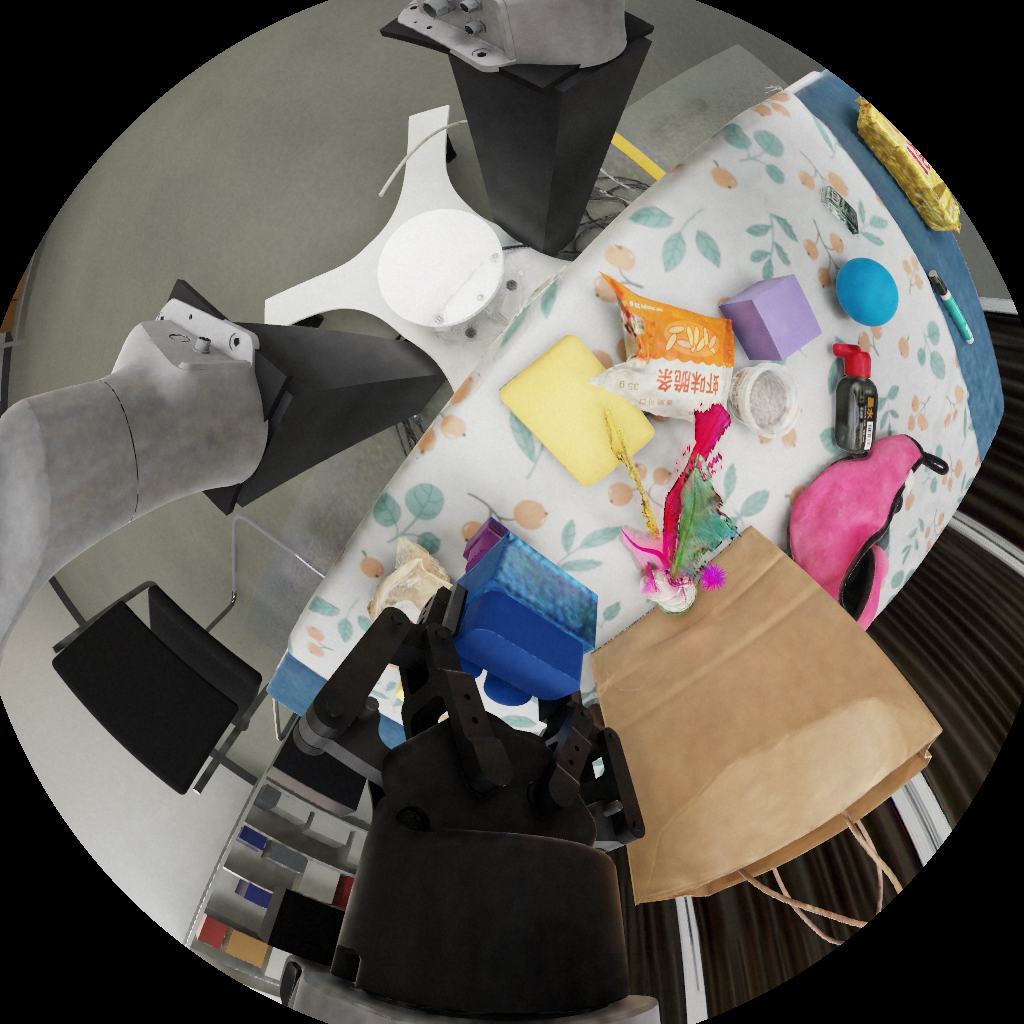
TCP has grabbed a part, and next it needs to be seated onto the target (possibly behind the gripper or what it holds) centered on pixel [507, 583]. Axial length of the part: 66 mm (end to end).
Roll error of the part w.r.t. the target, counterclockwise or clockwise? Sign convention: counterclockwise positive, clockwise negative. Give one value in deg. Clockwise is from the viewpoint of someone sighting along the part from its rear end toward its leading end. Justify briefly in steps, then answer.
Across its leading end, its midline runs from (475, 562) to (561, 620)
Matched to the target, that would run from (476, 562) to (560, 621)
So it's rolled about 1° counterclockwise
Answer: +1

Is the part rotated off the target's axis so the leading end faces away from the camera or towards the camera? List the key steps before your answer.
If it were straight, the part would be seen about 34° from end-on
It's seen about 47° from end-on
Its rear end leans 47 - 34 = 13° away from the camera, so its leading end points towards the camera
Answer: Towards

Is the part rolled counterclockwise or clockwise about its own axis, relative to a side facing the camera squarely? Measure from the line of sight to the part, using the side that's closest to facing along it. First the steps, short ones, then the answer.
Across its leading end, its midline runs from (475, 562) to (561, 620)
Square to the camera, that would run from (467, 579) to (574, 606)
So it's rolled about 28° clockwise
Answer: Clockwise

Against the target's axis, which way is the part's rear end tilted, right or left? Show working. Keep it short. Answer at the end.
Leading end at (520, 593)
50 mm back along its center line: (501, 666)
If it were straight, that would be at (518, 654)
The difference has a component of 15.9 px left
At about 2.16 px/mm, that's 15.9 / 2.16 = 7.4 mm
Its rear end leans asin(7.4 / 50) = 9° that way, so its leading end points right
Answer: Left

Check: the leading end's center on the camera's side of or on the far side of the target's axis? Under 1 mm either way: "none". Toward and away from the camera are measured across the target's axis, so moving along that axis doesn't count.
Camera's side

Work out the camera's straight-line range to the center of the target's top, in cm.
25.0 cm

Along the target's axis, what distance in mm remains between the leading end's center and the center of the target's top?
34.1 mm

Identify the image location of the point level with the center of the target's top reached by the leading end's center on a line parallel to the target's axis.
(521, 563)
